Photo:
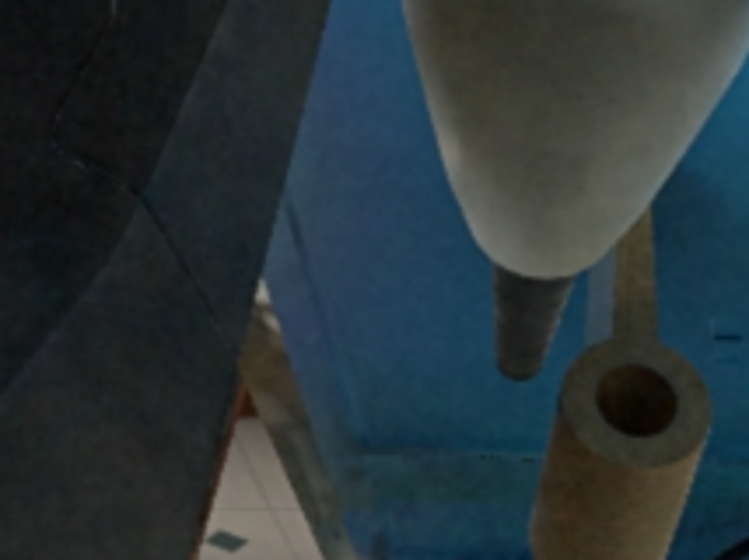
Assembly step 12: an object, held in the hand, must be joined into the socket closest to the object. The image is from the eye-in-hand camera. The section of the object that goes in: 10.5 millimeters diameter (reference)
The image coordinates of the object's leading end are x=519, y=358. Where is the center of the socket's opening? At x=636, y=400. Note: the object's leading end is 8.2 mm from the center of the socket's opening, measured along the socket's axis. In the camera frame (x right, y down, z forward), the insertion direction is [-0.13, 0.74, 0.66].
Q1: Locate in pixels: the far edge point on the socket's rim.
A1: x=643, y=365

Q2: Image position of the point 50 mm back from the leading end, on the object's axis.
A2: x=551, y=166

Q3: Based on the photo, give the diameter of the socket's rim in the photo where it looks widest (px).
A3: 85 px

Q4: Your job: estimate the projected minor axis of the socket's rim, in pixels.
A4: 71 px

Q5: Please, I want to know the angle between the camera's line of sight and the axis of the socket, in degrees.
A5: 35°

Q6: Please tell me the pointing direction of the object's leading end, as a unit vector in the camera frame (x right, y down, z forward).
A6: [-0.09, 0.60, 0.79]

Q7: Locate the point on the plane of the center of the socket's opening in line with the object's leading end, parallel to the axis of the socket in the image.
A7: x=512, y=393

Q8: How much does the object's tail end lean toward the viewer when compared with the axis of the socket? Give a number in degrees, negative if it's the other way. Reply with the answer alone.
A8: 11

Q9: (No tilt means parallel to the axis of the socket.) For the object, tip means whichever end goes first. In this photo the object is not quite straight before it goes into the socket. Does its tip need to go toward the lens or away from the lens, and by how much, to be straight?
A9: Toward the lens, 11°

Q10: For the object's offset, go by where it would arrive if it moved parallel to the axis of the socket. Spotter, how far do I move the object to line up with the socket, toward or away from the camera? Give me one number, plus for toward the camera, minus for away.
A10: -4 mm
